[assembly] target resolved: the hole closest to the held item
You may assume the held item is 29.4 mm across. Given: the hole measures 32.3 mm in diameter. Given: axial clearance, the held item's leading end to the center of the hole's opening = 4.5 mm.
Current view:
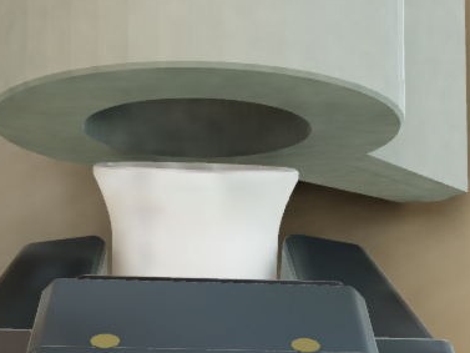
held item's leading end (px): (196, 166)
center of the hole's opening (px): (198, 130)
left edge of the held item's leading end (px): (93, 163)
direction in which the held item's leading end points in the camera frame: [0.03, -0.98, -0.19]
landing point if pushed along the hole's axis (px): (196, 135)
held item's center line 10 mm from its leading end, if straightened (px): (196, 235)
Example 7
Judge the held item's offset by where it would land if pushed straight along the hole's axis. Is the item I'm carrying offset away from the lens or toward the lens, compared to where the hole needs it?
It's offset away from the lens.
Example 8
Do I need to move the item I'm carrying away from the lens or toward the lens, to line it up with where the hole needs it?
I need to move it toward the lens.
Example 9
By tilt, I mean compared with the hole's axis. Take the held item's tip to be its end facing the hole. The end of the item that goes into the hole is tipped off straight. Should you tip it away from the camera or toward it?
away
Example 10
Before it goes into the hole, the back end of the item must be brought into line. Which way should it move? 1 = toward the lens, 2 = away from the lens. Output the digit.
1
